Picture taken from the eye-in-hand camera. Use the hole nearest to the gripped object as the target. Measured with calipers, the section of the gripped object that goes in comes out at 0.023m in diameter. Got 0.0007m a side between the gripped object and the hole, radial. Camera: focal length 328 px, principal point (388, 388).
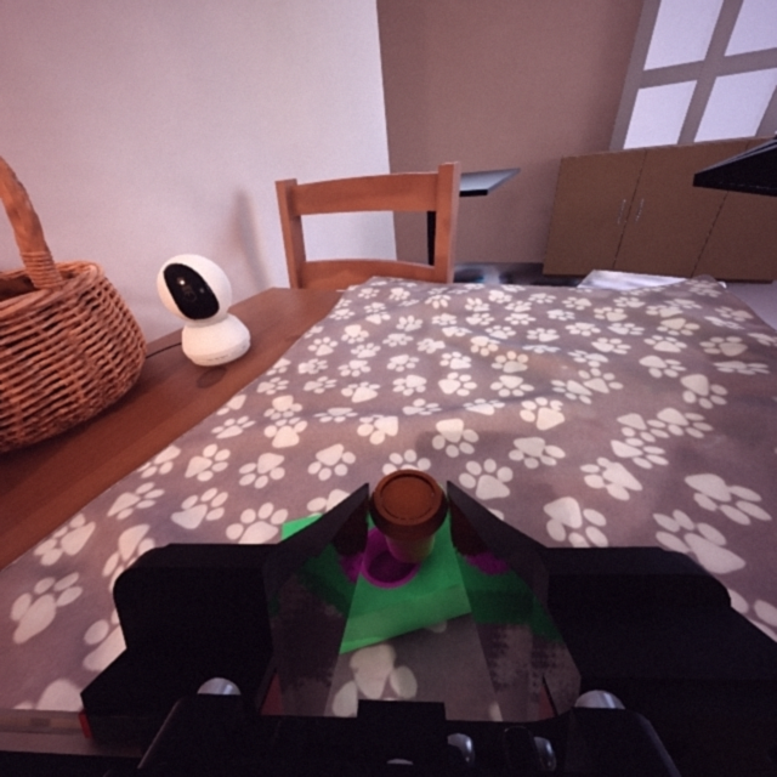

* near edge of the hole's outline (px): (392, 582)
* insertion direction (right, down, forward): [0.10, 0.81, 0.57]
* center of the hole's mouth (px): (389, 552)
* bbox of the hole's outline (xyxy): [361, 526, 417, 582]
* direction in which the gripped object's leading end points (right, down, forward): [0.08, 0.83, 0.55]
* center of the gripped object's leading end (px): (410, 542)
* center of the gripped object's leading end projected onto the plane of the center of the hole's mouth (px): (411, 545)
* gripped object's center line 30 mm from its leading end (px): (407, 498)
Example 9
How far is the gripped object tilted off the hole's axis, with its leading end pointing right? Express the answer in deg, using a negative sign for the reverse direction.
-1.3
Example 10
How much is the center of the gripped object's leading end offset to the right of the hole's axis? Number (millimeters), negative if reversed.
9.8
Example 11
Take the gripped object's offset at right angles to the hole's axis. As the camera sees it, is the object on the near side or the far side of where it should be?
the far side
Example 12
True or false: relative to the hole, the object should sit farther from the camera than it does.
False
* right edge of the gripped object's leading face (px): (433, 539)
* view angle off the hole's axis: 28.6 deg
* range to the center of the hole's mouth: 16.0 cm
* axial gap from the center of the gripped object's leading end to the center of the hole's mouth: 2.1 mm
